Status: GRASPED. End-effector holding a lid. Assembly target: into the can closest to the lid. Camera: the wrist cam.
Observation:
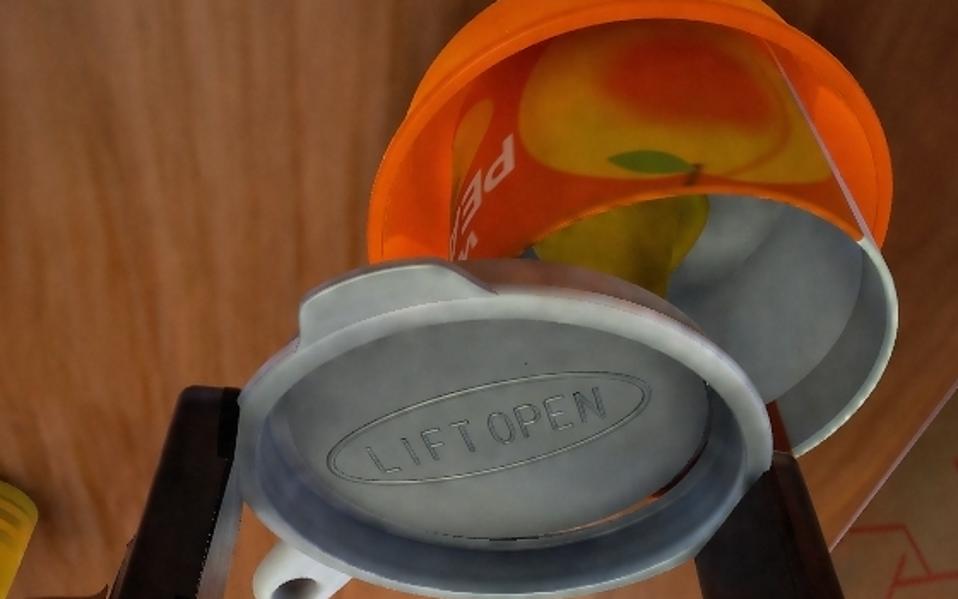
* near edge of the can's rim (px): [664, 191]
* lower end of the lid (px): [501, 425]
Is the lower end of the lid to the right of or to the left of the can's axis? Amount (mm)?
left, 23.9 mm
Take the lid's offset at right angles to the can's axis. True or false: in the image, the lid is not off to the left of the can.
False
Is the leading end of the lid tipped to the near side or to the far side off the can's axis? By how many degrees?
near side, 3 degrees
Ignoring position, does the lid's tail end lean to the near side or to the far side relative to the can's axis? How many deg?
far side, 3 degrees
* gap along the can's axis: 11.5 mm
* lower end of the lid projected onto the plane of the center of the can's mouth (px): [499, 363]
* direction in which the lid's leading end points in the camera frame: [-0.04, -0.76, 0.65]
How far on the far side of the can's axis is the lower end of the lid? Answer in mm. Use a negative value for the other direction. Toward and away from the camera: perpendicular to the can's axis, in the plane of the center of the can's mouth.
-6.1
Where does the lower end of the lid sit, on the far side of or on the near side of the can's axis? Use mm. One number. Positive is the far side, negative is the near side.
-6.1
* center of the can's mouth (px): [670, 370]
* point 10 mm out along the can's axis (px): [681, 423]
